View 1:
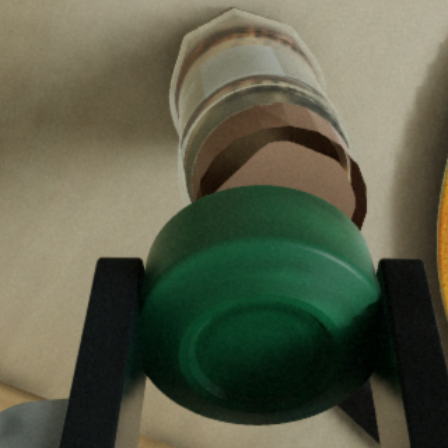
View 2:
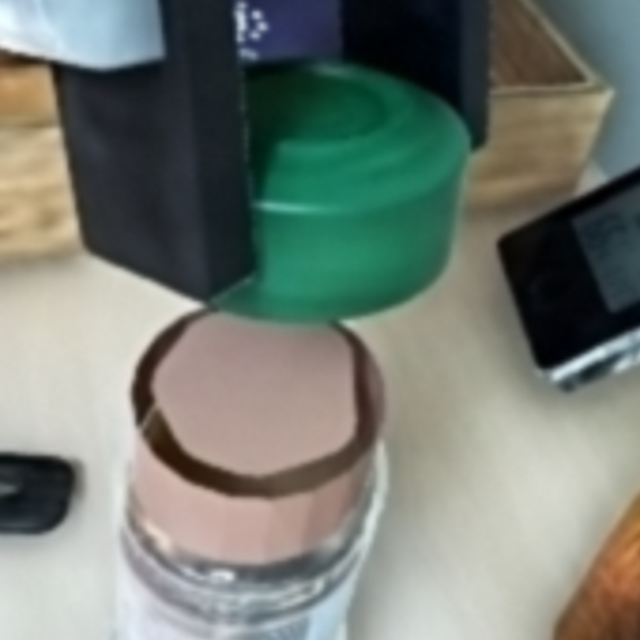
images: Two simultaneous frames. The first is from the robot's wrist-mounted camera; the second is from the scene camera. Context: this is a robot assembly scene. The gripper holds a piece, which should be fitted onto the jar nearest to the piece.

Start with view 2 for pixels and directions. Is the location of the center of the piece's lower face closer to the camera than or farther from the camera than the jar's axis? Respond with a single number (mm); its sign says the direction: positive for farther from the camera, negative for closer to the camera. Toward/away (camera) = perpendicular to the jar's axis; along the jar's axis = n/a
+7
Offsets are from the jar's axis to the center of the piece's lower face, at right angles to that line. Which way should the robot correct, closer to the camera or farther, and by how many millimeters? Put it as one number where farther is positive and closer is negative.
-7 mm
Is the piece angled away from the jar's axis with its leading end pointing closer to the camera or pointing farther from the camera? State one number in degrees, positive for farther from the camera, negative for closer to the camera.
-10
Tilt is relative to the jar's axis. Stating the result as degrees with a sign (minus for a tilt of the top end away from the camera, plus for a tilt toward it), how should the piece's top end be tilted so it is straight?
+10°
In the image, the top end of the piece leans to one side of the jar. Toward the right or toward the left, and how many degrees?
Toward the left, 6°
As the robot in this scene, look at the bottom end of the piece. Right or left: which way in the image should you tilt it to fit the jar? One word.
left
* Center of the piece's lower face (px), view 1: (259, 279)
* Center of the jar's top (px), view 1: (283, 212)
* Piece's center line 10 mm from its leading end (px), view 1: (260, 317)
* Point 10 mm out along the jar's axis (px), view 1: (290, 233)
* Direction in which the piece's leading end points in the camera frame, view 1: [-0.05, -0.59, 0.81]
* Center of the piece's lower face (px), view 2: (302, 231)
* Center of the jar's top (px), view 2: (261, 382)
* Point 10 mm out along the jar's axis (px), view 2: (267, 335)
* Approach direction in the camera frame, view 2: [-0.21, 0.76, 0.61]
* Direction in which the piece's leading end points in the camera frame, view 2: [-0.10, 0.87, 0.48]
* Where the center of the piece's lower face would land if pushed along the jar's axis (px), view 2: (284, 346)
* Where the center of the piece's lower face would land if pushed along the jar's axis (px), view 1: (249, 224)
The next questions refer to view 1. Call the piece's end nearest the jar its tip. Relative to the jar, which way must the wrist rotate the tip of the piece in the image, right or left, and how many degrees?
Left, 6 degrees
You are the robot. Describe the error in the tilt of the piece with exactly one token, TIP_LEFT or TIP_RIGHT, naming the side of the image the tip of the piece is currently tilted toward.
TIP_RIGHT
